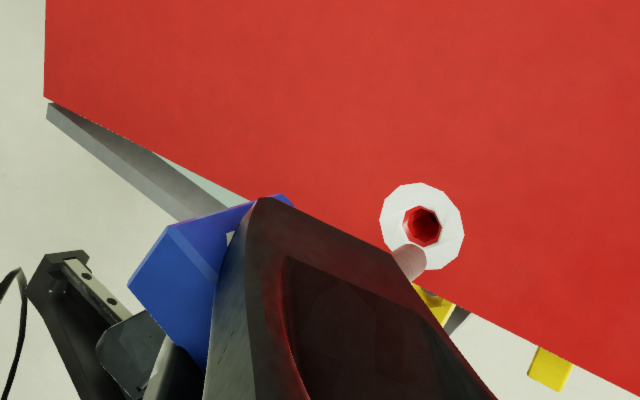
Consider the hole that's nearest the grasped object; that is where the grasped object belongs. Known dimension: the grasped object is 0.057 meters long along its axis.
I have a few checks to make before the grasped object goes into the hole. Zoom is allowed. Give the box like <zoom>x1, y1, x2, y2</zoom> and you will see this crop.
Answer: <zoom>320, 110, 540, 330</zoom>
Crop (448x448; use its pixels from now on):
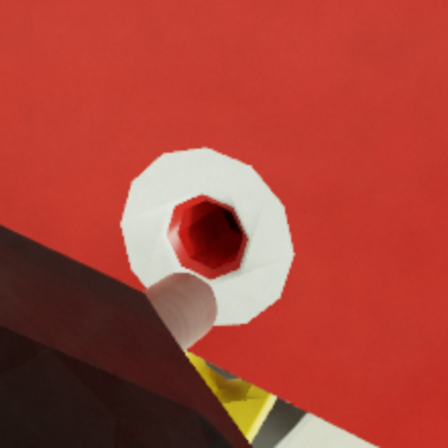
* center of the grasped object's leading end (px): [202, 292]
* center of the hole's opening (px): [204, 238]
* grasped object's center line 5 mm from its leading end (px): [184, 306]
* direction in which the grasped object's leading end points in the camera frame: [0.46, -0.16, 0.87]
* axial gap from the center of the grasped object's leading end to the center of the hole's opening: 25 mm
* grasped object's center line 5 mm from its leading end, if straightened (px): [178, 311]
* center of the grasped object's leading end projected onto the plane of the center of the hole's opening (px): [302, 218]
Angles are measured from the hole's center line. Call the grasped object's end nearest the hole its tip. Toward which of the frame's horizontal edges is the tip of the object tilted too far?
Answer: Toward the bottom edge
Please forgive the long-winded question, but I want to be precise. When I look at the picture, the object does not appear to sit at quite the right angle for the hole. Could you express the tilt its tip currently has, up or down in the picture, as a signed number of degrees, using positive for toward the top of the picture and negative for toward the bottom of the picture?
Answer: -6°
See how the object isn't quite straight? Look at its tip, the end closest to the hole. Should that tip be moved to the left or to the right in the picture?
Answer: Right
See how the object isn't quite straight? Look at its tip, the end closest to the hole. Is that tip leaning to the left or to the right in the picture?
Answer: Left
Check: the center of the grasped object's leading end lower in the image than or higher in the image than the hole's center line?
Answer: higher
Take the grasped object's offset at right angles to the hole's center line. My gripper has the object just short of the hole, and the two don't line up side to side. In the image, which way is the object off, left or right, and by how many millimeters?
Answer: Right, 11 mm
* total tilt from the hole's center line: 9°
